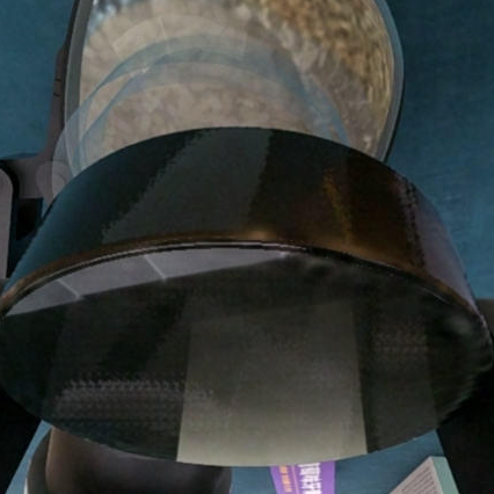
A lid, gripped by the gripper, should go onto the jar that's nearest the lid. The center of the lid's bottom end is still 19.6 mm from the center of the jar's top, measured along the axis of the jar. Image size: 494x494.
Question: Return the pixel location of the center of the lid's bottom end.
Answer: (250, 302)
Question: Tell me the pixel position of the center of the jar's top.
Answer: (211, 224)
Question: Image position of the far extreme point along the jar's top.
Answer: (203, 320)
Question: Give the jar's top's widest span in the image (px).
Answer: 314 px
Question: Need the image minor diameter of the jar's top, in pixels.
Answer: 252 px
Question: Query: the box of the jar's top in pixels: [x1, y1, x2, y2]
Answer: [51, 61, 362, 320]
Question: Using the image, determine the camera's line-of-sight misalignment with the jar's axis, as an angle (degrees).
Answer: 37°
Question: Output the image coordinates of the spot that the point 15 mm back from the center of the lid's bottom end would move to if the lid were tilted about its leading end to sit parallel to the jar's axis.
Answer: (245, 382)
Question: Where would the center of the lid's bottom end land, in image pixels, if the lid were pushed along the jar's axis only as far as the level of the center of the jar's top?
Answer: (254, 231)
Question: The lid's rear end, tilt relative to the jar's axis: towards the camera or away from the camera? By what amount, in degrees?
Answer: Away, 6°
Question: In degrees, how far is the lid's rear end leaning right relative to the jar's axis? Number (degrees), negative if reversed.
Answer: 1
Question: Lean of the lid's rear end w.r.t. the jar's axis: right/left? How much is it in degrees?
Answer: Right, 1°
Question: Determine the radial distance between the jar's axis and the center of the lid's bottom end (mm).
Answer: 9 mm
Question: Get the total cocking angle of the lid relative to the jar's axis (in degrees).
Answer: 6°
